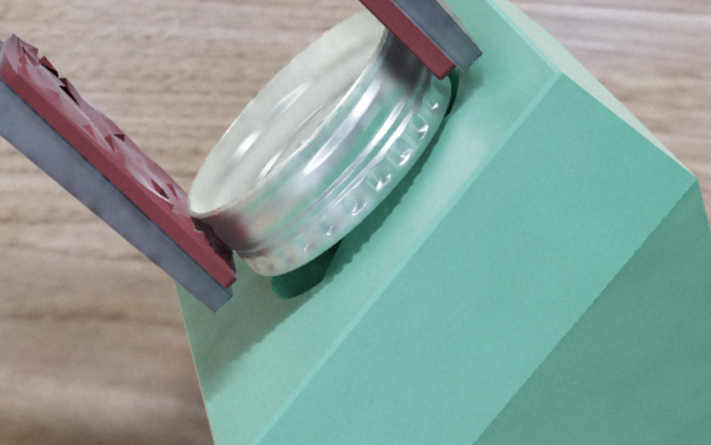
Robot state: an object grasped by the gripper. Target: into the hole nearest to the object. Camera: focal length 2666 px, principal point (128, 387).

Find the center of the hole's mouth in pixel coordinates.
(363, 179)
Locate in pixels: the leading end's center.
(353, 176)
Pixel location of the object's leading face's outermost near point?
(385, 200)
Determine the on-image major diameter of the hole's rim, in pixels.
292 px
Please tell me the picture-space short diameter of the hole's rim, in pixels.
78 px
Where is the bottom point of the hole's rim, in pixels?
(275, 295)
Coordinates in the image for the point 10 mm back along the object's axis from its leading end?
(303, 128)
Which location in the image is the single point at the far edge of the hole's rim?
(333, 157)
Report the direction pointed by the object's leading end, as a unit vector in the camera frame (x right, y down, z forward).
[0.71, 0.65, 0.27]
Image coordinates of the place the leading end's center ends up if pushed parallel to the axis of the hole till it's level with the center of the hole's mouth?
(366, 186)
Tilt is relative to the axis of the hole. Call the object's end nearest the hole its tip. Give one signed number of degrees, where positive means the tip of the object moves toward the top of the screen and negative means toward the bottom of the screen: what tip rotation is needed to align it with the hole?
6.7
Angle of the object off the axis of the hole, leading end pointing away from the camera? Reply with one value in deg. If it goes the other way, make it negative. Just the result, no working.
0.7
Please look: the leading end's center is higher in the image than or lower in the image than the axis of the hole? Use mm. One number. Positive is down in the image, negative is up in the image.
0
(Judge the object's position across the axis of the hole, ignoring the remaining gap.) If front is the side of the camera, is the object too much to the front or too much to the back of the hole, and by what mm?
Too much to the front, 4 mm.
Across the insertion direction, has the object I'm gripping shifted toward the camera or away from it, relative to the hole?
It has shifted toward the camera.
